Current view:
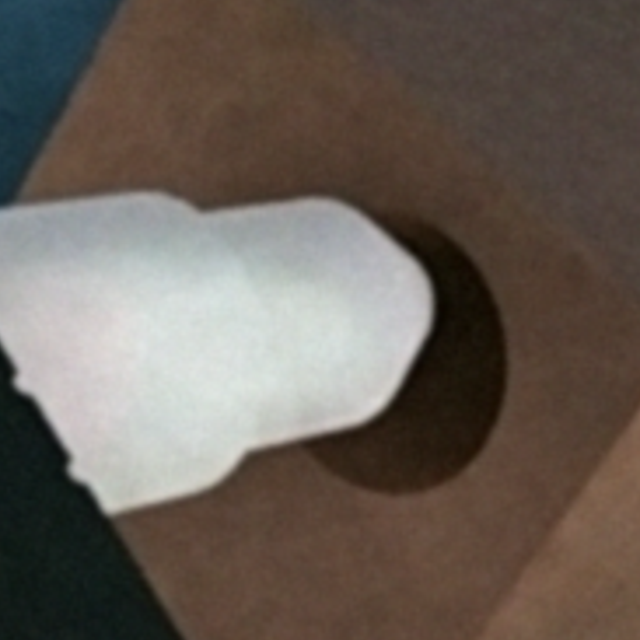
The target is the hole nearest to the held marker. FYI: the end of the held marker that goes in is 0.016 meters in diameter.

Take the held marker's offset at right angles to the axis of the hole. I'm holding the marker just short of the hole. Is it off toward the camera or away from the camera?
It's off toward the camera.

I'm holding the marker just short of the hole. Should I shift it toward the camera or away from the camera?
I should shift it away from the camera.

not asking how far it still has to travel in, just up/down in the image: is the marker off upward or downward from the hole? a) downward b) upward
b

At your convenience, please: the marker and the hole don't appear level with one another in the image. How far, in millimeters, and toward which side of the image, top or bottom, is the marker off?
Toward the top, 3 mm

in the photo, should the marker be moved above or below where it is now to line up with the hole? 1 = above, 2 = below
2

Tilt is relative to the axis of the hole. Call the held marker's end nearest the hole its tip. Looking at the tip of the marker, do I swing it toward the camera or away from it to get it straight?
Away

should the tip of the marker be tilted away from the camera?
yes
